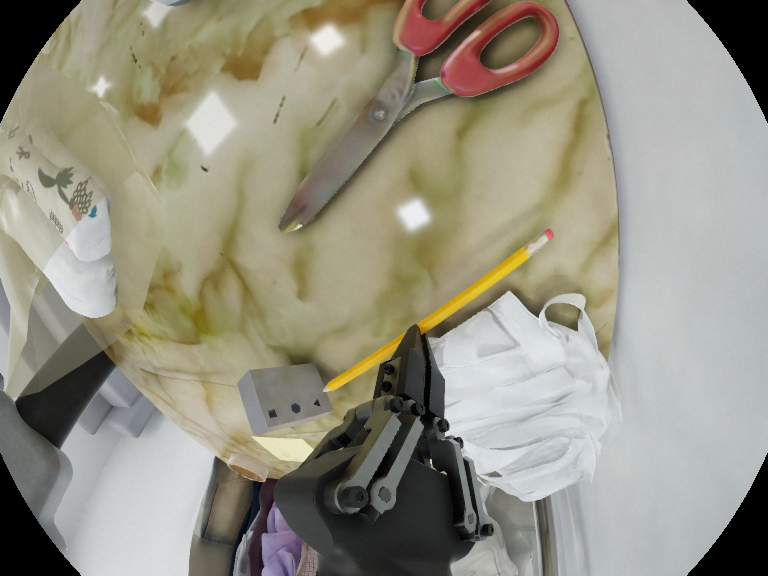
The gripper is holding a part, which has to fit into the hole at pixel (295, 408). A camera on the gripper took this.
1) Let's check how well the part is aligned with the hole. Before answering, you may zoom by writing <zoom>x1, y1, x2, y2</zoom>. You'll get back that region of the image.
<zoom>280, 350, 380, 450</zoom>
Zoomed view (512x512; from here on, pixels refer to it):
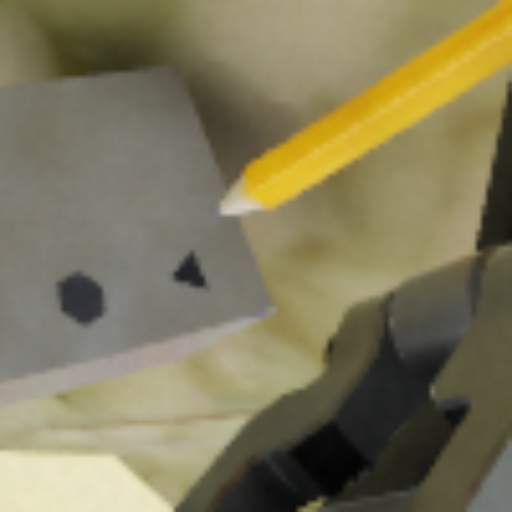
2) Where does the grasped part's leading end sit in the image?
(216,214)
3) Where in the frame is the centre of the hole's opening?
(81,298)
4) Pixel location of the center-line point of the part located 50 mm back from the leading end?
(457,63)
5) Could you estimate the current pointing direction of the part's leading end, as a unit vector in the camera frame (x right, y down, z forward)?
[-0.74, 0.58, 0.35]
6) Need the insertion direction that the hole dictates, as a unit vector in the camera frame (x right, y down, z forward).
[-0.67, 0.58, 0.47]
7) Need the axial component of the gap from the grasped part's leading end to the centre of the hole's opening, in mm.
28.4 mm
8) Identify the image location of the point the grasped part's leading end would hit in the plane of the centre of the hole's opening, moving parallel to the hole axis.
(124,272)
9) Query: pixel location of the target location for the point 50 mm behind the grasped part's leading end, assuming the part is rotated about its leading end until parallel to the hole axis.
(427,74)
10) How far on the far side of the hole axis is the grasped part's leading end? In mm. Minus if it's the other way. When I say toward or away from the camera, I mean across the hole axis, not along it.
9.9
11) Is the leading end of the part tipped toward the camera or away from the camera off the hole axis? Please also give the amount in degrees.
Toward, 8°
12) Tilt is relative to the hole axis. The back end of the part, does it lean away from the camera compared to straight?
Yes
